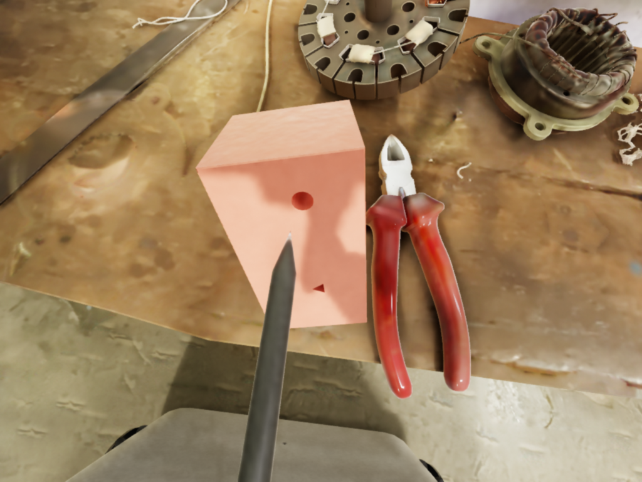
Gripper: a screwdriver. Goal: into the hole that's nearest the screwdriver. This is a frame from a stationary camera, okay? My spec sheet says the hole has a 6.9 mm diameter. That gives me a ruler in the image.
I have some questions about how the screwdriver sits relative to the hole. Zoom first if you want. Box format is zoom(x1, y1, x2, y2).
zoom(220, 140, 420, 340)
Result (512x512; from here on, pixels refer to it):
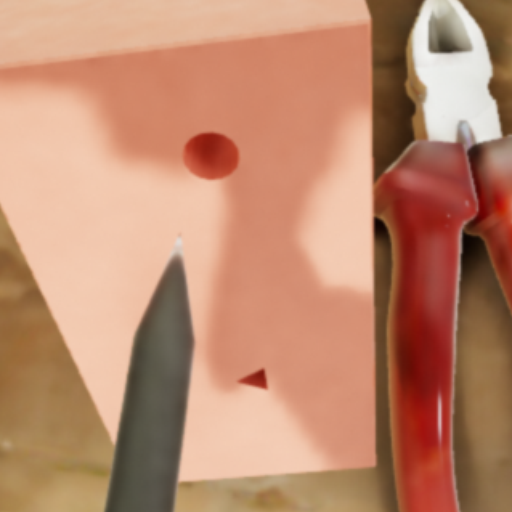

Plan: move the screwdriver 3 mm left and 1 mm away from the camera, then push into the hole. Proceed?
No. That move goes the wrong way. Tilt the screwdriver's back end 2° right and 21° towards the camera, pivoting on its leading end. Shift the screwdriver 3 mm right and 1 mm away from the camera. Then guide it straight in.

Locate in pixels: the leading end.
(180, 231)

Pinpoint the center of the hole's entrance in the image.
(211, 156)

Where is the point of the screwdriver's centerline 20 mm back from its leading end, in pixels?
(153, 424)

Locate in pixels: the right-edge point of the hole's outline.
(239, 159)

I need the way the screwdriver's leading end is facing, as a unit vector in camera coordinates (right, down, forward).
[0.07, -0.89, 0.45]

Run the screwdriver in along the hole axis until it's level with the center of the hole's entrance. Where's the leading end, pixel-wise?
(189, 148)

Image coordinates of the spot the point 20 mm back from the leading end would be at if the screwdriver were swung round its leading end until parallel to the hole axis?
(163, 388)

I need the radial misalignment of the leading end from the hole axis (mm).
3 mm
